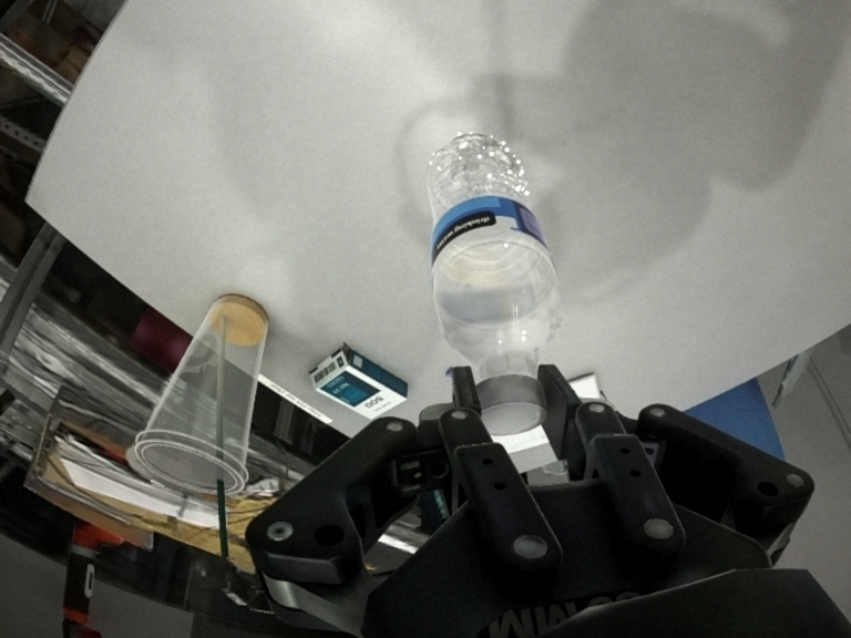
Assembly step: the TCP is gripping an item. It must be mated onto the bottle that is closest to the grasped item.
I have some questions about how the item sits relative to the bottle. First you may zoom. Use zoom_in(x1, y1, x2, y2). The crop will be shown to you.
zoom_in(430, 260, 580, 410)
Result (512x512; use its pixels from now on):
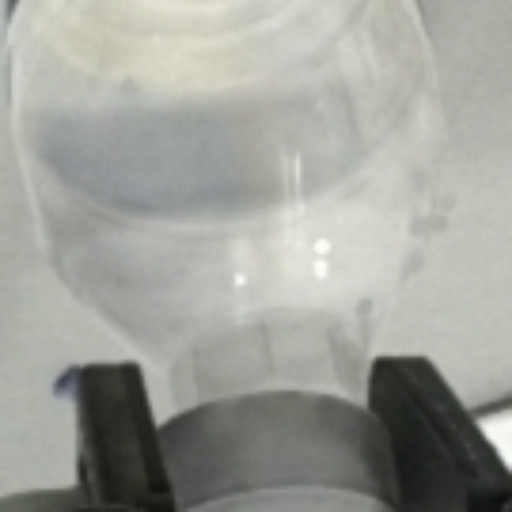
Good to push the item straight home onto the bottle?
Not yet. Swing the item's back end 6 deg closer to the camera, pivoting on its leading end. Shift the item 2.7 mm right and 6.3 mm farther from the camera. Then slide it straight on.
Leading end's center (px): (258, 455)
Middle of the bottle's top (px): (279, 432)
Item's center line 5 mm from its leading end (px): (263, 494)
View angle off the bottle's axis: 55 deg
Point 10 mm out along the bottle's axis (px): (289, 503)
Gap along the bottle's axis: 7.0 mm
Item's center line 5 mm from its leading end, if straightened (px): (264, 492)
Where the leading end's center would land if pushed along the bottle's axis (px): (251, 405)
